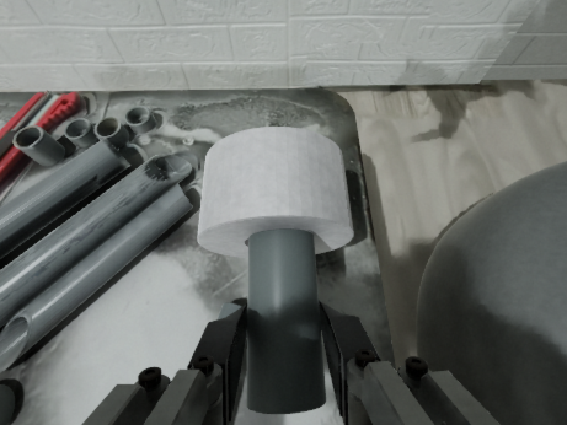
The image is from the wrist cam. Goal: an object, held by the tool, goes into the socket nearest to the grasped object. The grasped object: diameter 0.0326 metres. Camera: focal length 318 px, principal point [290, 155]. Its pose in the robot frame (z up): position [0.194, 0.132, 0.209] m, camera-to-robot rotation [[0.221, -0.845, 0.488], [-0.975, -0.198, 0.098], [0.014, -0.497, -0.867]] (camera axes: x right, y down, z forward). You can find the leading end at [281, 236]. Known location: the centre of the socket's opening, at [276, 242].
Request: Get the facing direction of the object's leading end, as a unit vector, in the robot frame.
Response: [0.96, 0.26, 0.06]
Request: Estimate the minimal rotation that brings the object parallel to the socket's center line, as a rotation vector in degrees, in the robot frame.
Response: [-1, 3, 0]
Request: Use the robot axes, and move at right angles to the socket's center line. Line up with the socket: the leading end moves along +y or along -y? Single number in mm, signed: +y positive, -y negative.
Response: 3
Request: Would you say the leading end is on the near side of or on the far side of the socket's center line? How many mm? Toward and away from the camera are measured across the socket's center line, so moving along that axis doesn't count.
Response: Can't tell exactly from this view: somewhere between 21 mm to the near side and 10 mm to the near side. A closer look or another angle would help.
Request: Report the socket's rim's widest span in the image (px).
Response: 64
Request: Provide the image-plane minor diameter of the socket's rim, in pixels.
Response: 17
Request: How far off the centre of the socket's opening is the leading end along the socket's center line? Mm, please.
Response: 1 mm
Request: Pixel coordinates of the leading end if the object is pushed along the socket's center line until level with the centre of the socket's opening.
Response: [281, 233]
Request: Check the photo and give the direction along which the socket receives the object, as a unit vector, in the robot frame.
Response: [0.97, 0.26, 0.00]
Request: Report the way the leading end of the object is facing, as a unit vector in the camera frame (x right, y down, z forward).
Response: [-0.04, -0.90, 0.44]
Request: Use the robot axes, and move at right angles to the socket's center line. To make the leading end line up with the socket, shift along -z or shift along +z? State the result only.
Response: -z
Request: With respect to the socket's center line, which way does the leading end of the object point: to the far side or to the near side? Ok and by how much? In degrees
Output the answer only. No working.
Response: 3.4° to the near side
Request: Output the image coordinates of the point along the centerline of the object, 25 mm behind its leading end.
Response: [282, 289]
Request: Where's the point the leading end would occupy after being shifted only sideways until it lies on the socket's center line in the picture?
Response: [276, 244]
